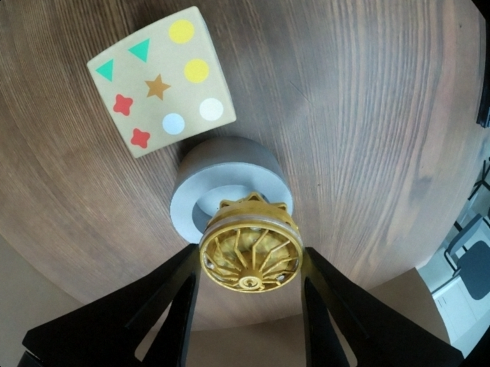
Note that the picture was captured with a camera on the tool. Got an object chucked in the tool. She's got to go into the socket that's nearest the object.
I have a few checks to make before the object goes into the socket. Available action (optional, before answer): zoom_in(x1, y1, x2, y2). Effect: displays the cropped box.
zoom_in(160, 130, 360, 330)
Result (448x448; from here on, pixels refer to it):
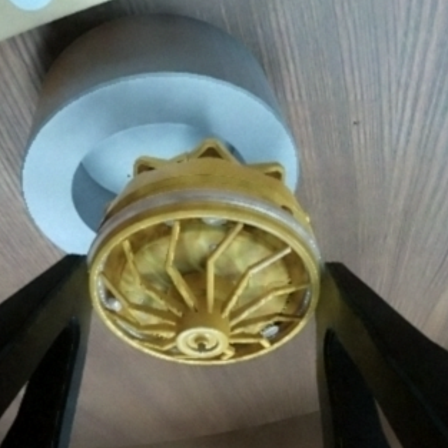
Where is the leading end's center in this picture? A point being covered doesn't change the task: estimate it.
(206, 226)
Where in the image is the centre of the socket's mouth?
(161, 195)
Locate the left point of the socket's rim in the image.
(73, 205)
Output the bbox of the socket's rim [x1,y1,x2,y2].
[71, 123, 250, 251]
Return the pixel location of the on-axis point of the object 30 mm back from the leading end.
(202, 319)
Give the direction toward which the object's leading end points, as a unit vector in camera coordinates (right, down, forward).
[0.05, -0.44, 0.89]
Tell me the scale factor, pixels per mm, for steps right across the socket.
3.5
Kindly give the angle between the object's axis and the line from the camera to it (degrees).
39.3°
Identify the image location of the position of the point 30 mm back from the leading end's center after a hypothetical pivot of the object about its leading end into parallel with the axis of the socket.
(225, 332)
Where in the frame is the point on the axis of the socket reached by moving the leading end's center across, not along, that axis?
(166, 250)
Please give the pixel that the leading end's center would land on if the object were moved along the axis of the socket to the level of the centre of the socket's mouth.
(196, 172)
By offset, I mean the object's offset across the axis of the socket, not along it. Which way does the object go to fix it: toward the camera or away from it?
Away from the camera, 7.6 mm.
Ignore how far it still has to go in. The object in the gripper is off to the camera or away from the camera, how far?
To the camera, 7.6 mm.
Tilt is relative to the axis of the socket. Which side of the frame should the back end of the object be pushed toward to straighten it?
Right
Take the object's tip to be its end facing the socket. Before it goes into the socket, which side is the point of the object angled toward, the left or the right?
It's angled toward the right.
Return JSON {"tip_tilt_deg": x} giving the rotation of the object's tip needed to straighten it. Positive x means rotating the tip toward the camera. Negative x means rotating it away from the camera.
{"tip_tilt_deg": 10.9}
